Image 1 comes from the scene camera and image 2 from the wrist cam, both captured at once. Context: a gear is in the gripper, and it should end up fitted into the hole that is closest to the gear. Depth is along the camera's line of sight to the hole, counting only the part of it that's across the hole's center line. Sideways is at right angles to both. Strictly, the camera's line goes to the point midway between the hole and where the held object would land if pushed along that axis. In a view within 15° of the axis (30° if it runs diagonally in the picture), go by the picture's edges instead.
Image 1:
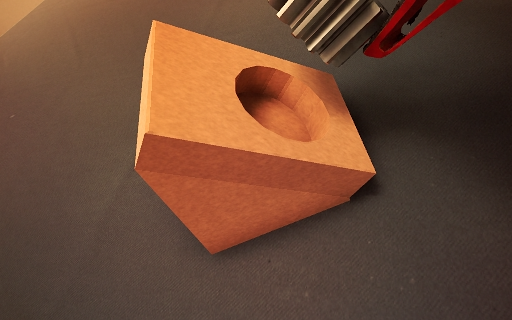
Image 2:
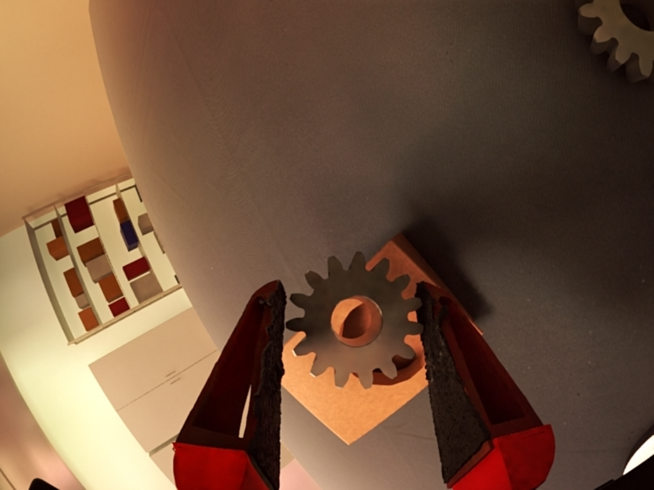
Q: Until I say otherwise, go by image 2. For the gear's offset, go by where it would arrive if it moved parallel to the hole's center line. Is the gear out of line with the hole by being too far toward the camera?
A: Yes

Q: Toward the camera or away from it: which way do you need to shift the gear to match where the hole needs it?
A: Away

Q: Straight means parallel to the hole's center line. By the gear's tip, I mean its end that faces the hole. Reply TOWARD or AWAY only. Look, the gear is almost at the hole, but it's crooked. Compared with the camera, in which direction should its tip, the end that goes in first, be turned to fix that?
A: TOWARD

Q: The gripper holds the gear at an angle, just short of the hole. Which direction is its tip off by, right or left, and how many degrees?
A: Left, 8 degrees

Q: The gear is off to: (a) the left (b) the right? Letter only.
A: a
